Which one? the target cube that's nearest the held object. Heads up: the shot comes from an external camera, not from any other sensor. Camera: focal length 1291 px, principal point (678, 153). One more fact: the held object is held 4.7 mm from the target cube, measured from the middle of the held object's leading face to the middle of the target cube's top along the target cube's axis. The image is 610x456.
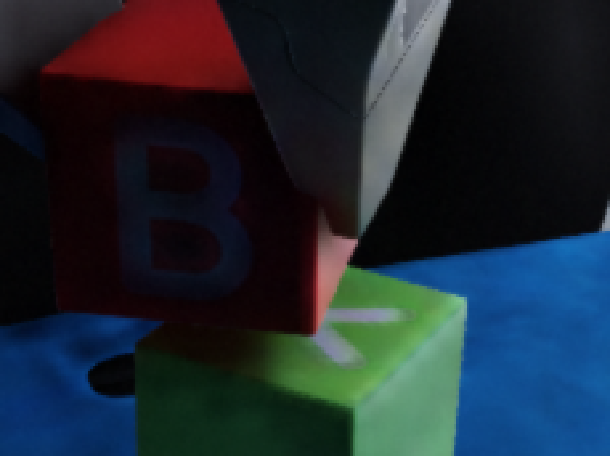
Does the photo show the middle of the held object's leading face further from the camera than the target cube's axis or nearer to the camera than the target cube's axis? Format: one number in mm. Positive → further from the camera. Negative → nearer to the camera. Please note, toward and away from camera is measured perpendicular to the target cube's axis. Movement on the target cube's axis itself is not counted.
5.6

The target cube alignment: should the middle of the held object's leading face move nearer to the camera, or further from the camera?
Nearer

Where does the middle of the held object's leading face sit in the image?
(225, 263)

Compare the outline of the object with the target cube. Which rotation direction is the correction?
Clockwise

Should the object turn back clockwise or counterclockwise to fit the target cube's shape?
clockwise

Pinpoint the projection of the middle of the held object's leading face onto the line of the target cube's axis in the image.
(313, 284)

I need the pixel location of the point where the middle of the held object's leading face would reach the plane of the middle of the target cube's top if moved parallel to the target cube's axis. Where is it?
(225, 296)

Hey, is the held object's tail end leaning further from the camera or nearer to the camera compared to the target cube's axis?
Nearer

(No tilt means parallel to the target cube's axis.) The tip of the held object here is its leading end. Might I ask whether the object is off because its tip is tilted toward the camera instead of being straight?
No

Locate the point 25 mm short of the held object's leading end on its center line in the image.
(222, 77)

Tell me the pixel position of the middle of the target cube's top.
(311, 317)

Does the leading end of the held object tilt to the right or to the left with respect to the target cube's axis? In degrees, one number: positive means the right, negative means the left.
1.2

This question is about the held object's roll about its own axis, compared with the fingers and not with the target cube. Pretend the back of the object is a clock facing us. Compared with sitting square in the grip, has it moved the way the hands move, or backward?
It has moved backward, 12.0°.

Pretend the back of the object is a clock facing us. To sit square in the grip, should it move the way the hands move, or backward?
It should move the way the hands move, 12.0°.

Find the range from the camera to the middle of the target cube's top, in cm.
16.9 cm

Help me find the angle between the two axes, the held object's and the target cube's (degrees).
2.4°

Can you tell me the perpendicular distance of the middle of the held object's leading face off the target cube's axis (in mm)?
11.8 mm
